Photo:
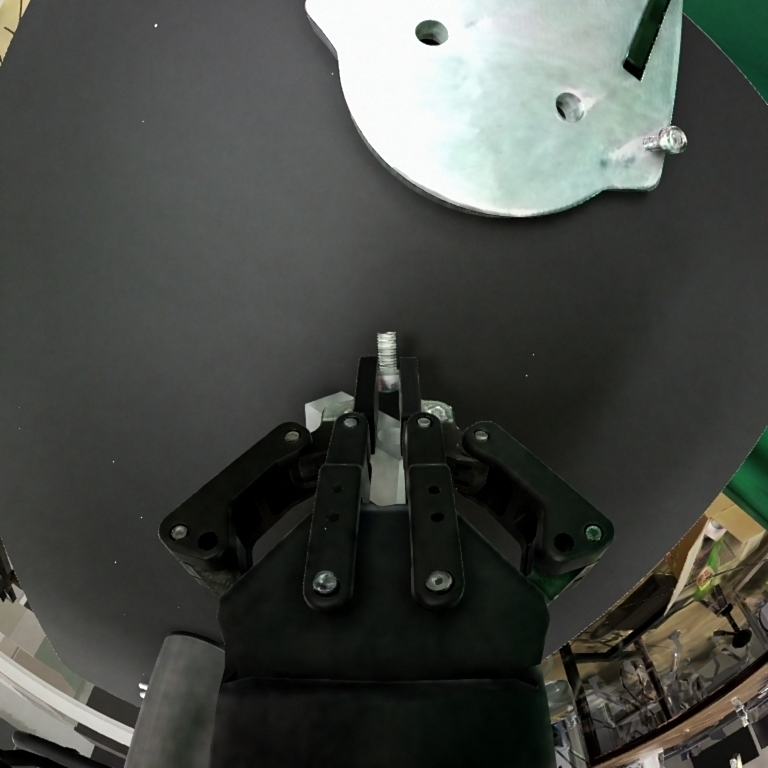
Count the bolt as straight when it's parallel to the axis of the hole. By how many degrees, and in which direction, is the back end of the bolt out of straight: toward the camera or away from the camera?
11.1°, away from the camera
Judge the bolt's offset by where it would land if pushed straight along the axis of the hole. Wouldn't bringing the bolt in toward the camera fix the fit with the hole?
Yes
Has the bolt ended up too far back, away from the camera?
Yes
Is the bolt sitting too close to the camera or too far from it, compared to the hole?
Too far
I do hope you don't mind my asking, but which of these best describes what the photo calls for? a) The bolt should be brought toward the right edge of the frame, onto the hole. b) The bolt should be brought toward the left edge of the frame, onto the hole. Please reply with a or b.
a
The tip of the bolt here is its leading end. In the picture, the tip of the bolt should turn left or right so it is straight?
left
